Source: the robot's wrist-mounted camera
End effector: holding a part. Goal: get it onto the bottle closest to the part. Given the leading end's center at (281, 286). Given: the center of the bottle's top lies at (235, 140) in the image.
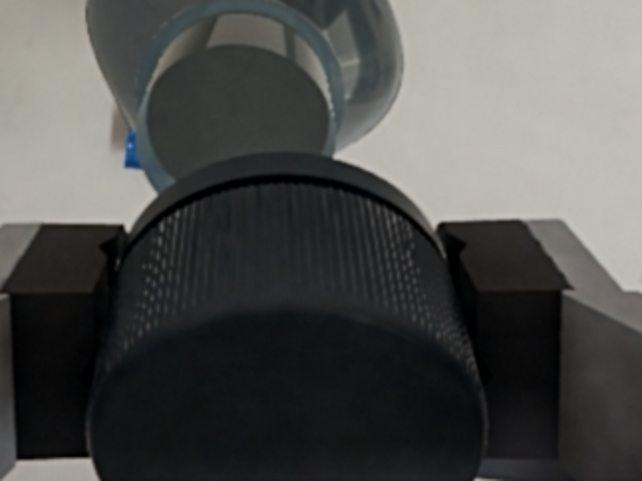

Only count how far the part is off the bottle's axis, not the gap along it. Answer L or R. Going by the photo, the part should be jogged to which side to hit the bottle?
L
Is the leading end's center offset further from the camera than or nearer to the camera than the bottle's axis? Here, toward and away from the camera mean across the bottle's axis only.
Further
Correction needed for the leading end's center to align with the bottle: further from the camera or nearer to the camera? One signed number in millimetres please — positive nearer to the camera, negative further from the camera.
2
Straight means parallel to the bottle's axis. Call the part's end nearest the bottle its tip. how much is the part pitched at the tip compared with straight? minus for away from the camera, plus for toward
+10.4°
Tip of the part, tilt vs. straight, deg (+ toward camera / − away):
10.4°
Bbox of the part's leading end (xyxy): [116, 151, 445, 401]
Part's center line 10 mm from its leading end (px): (284, 366)
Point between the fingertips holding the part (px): (280, 269)
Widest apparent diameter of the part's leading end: 329 px
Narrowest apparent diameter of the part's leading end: 248 px
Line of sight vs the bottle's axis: 27.3°
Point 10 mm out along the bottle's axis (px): (232, 172)
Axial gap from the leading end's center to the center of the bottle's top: 31 mm
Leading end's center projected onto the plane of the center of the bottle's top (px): (278, 155)
